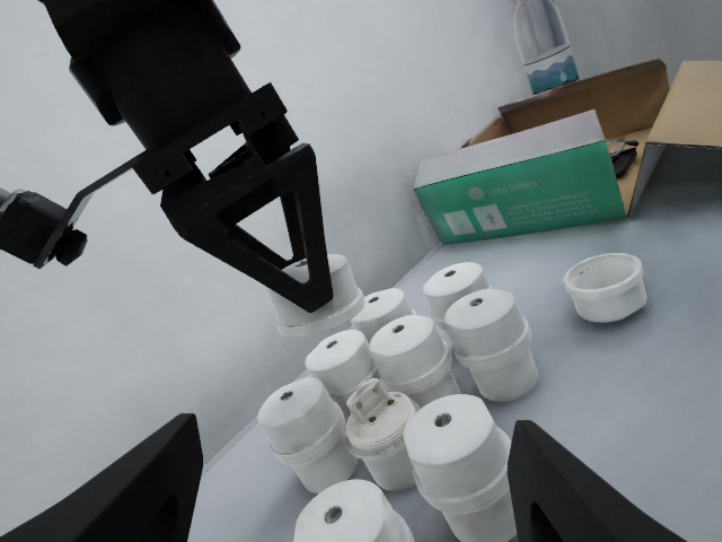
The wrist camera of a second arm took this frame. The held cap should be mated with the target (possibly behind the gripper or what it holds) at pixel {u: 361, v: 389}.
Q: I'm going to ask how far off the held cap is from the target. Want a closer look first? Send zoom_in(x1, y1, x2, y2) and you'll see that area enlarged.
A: zoom_in(200, 210, 430, 440)
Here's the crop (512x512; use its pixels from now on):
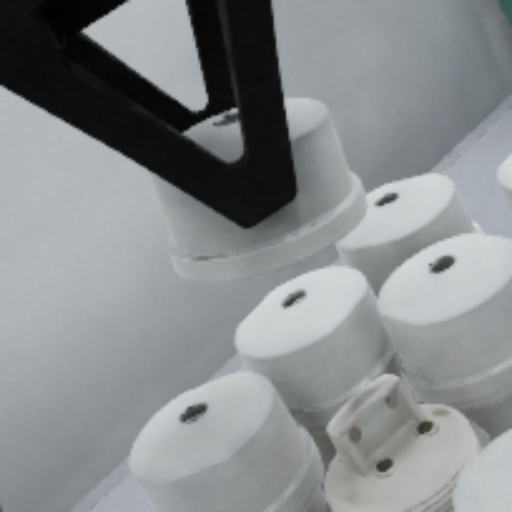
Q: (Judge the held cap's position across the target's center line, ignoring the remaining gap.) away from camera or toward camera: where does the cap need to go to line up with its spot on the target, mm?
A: toward camera, 2.1 mm
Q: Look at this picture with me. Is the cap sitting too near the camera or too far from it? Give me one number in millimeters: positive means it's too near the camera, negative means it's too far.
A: -2.1 mm
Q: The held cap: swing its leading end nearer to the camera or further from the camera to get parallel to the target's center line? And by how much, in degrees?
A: 2° further
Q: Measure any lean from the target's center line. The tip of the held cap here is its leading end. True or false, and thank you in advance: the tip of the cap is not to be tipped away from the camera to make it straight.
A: False
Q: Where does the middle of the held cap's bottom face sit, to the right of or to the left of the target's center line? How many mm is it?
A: 0.1 mm left
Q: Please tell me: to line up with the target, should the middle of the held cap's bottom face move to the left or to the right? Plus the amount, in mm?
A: 0.1 mm right
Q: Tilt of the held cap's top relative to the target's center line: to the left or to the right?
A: Right
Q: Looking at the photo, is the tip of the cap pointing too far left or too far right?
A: It's pointing too far left.
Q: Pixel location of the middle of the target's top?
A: (360,397)
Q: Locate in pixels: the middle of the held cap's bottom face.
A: (271,233)
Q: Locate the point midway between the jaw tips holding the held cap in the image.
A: (251,182)
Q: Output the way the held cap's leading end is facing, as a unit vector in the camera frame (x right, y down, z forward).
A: [0.29, 0.91, 0.29]
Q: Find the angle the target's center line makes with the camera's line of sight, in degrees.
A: 59
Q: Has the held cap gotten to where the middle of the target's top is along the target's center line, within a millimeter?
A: No
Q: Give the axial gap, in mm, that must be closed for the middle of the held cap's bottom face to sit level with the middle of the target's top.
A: 52.1 mm
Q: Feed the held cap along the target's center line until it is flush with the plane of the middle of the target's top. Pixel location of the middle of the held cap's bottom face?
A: (357,394)
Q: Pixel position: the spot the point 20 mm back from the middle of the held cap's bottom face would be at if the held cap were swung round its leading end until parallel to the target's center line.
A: (235,166)
